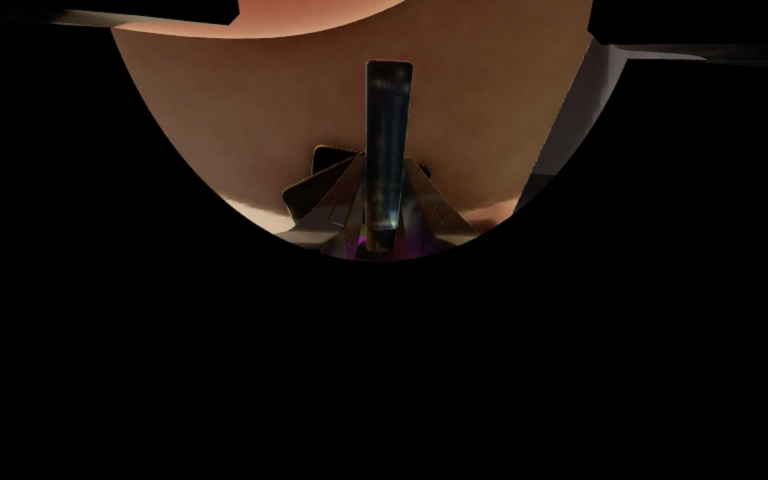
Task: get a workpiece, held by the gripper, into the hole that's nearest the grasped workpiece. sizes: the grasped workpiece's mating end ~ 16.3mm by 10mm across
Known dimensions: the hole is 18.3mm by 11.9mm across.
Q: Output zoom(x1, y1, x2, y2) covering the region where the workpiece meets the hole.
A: zoom(290, 140, 450, 300)
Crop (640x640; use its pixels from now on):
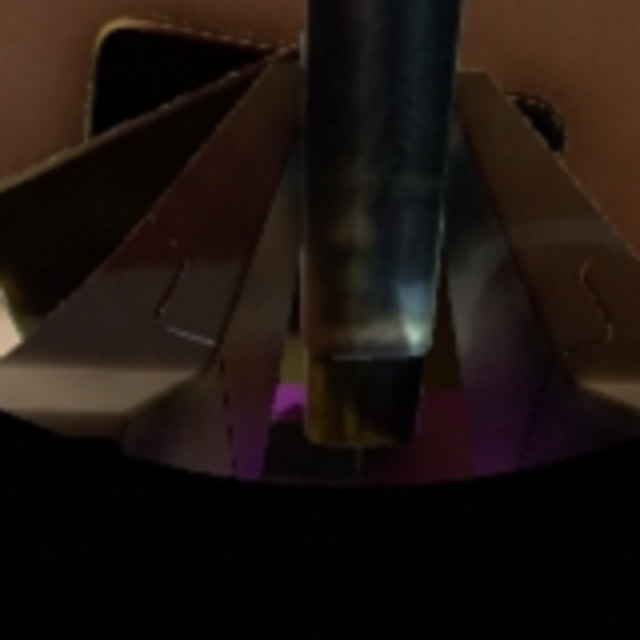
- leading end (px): [360, 428]
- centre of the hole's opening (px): [300, 449]
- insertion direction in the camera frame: [-0.04, 0.77, 0.64]
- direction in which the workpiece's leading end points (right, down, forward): [-0.05, 0.78, 0.62]
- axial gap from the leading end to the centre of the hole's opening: 2 mm
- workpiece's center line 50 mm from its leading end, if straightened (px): [373, 104]
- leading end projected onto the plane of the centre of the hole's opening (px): [360, 440]
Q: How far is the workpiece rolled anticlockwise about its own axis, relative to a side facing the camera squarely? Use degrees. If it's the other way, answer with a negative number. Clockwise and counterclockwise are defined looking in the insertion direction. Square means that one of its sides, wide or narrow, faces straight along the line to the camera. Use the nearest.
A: 5
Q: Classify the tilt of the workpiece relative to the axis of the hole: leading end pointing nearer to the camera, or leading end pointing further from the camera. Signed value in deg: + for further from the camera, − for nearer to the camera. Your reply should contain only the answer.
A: -1
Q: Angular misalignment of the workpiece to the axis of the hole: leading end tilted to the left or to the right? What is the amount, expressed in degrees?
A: 0°
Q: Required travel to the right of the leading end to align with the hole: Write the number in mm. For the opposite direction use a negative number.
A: -9
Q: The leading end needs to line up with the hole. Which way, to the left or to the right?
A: left
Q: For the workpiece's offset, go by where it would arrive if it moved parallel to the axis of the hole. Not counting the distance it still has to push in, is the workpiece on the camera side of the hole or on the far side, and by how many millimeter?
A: On the far side, 2 mm.
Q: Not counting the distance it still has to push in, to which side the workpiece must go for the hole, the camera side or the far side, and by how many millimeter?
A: To the camera side, 2 mm.
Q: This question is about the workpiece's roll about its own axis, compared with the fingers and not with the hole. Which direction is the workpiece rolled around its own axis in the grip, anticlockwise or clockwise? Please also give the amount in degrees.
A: anticlockwise, 3°
